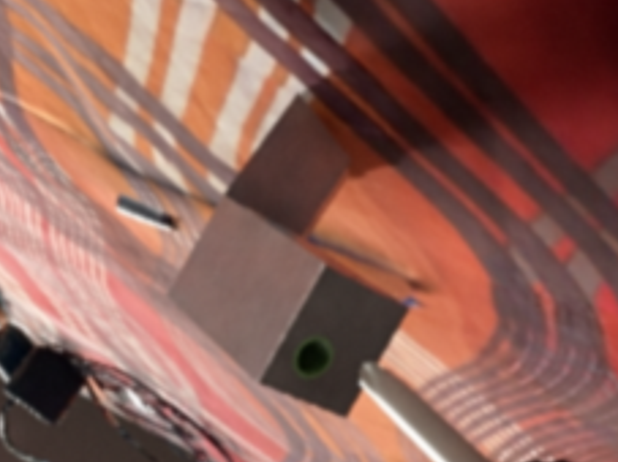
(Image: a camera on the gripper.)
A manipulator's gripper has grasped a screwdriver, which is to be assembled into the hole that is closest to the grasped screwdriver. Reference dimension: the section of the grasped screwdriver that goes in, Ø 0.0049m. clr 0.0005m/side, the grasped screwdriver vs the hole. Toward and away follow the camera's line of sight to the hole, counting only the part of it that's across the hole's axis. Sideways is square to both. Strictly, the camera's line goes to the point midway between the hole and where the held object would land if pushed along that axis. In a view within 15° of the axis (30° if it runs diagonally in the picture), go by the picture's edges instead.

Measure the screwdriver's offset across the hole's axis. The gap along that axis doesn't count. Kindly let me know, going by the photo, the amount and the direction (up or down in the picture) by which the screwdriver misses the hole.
Up, 3.8 mm
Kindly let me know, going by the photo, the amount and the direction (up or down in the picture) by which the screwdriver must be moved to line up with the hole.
Down, 3.8 mm
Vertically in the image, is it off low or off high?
High
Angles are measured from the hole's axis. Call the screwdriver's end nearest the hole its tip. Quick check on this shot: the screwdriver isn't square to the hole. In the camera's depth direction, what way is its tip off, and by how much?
Away from the camera, 7°
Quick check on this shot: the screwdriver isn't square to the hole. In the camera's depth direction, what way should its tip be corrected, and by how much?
Toward the camera, 7°
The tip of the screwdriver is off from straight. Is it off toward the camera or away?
away
